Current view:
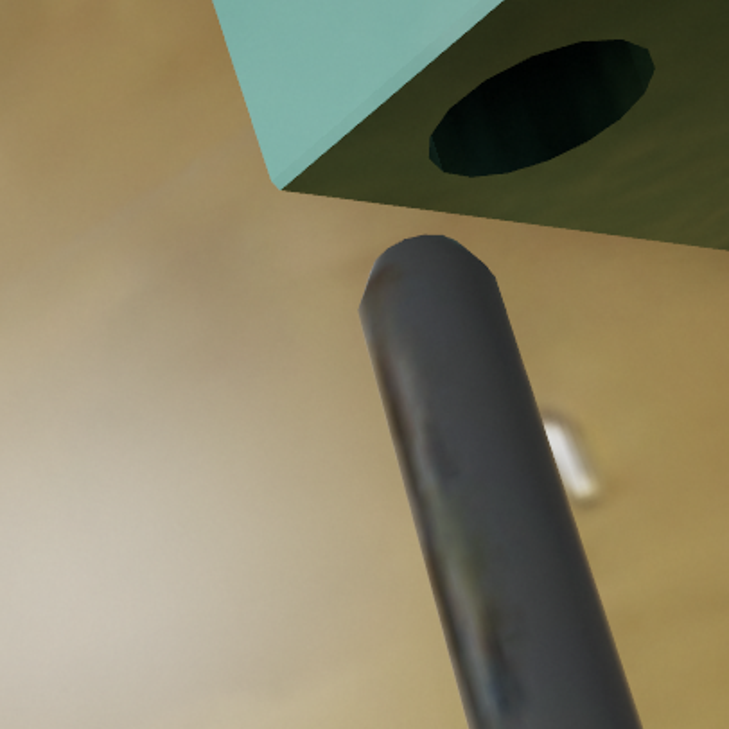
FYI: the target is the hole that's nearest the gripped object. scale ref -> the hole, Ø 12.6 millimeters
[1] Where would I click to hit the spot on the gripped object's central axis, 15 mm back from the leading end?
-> [494, 528]
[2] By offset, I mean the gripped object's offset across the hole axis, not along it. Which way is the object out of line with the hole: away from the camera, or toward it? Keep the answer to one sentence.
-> It is out of line toward the camera.
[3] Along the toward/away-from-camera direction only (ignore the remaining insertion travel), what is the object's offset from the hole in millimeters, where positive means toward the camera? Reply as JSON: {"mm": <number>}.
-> {"mm": 4}
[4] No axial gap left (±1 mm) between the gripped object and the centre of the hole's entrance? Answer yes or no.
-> No
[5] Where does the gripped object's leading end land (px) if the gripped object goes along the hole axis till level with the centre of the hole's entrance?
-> [376, 146]
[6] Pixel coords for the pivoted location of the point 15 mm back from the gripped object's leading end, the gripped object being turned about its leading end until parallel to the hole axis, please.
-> [510, 545]
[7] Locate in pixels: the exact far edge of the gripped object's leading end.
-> [433, 300]
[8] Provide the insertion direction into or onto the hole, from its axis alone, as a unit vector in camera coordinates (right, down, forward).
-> [-0.31, -0.95, 0.08]
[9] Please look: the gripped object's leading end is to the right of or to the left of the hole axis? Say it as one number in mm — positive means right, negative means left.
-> -9
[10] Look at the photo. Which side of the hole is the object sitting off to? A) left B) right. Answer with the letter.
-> A
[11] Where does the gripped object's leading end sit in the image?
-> [417, 267]
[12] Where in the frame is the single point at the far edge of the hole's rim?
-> [548, 160]
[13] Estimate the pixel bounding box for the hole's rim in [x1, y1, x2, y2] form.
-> [429, 40, 652, 175]
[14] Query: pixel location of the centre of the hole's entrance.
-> [540, 114]
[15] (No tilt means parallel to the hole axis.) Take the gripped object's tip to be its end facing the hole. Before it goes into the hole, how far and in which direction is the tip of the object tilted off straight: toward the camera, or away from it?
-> 16° away from the camera
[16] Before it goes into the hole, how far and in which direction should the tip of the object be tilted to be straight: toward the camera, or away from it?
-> 16° toward the camera
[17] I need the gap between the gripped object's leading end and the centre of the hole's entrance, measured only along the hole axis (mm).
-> 7
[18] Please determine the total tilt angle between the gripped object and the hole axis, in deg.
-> 16
